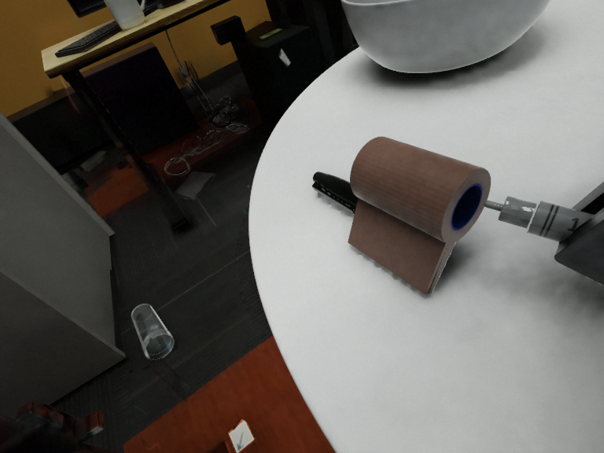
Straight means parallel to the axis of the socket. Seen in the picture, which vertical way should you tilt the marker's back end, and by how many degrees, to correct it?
Down, 6°
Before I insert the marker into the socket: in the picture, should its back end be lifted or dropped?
Dropped
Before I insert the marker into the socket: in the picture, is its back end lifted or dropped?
Lifted
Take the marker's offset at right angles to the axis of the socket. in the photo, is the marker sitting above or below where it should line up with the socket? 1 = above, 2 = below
1
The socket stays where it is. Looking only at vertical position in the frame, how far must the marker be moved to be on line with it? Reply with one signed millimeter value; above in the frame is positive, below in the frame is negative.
-4.0 mm
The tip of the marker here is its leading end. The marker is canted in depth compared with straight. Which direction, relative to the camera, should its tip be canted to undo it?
Away from the camera
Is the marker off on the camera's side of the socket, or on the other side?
the other side
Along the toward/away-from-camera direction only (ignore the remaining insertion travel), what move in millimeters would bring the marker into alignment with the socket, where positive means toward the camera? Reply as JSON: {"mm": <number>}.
{"mm": 2.6}
